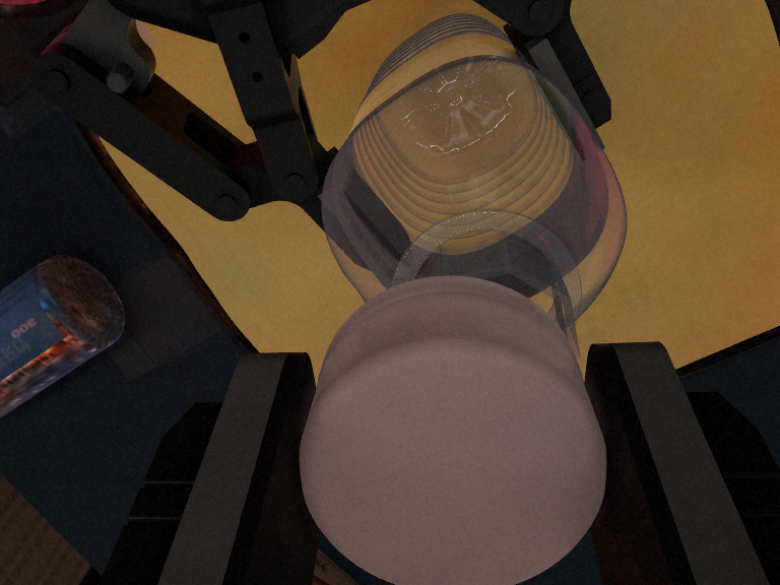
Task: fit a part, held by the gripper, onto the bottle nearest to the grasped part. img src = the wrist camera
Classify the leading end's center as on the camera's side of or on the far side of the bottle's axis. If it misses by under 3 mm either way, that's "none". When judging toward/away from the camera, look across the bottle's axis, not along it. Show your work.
Leading end at [448, 395], bottle at [492, 345]
Gap along the axis ≈ 18.5 mm
Pushed straight on, it lands at [446, 325]
Its miss has a component of 23.5 px towards the camera
Scale that way ≈ 5.95 px/mm
Offset = 23.5 / 5.95 = 3.9 mm
Answer: camera's side
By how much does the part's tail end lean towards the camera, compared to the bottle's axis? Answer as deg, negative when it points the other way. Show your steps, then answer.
Leading end at [448, 395]
10 mm back along its center line: [449, 443]
If it were straight, that would be at [449, 445]
The difference has a component of 2.1 px towards the camera
At about 7.42 px/mm, that's 2.1 / 7.42 = 0.3 mm
Its tail end leans asin(0.3 / 10) = 2° that way, so its leading end points away from the camera
Answer: +2
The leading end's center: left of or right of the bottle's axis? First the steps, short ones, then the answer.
Leading end at [448, 395], bottle at [492, 345]
Gap along the axis ≈ 18.5 mm
Pushed straight on, it lands at [446, 325]
Its miss has a component of 43.8 px left
Scale that way ≈ 6.79 px/mm
Offset = 43.8 / 6.79 = 6.5 mm
Answer: left
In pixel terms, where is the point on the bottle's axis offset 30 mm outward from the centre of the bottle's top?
[511, 479]
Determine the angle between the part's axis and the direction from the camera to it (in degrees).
32 degrees
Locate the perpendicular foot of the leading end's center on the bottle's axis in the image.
[503, 418]
